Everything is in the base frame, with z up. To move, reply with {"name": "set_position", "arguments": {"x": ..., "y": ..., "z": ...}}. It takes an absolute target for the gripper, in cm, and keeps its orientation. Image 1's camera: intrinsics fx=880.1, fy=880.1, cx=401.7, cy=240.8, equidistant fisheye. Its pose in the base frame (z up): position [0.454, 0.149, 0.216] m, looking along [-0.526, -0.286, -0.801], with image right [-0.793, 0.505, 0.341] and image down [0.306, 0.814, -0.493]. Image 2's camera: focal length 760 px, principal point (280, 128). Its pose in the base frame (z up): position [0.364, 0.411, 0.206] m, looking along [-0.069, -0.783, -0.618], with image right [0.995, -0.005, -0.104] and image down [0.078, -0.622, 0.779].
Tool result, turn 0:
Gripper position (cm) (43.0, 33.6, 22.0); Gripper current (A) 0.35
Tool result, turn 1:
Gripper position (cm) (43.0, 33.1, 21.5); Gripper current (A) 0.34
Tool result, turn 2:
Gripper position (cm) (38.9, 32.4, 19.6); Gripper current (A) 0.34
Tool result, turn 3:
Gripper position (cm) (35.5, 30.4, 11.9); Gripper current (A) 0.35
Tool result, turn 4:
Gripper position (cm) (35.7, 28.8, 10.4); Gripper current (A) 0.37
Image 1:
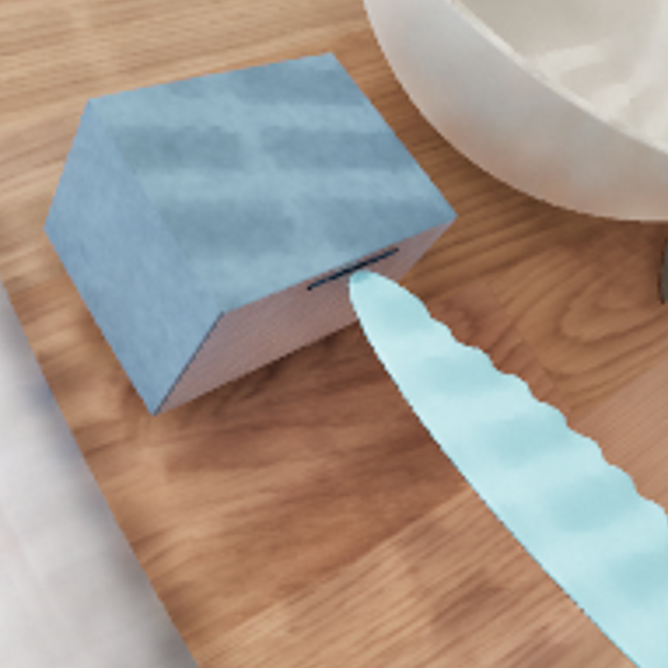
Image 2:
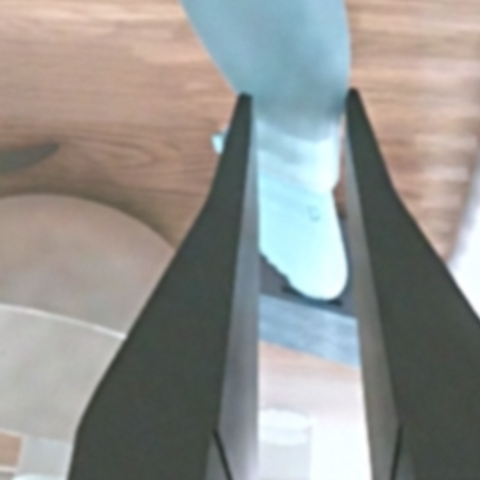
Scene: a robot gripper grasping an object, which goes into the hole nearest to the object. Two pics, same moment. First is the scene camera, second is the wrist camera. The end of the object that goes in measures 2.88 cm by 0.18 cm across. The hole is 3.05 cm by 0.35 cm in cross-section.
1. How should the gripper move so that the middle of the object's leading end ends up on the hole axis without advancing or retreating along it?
{"name": "set_position", "arguments": {"x": 35.7, "y": 28.8, "z": 10.4}}
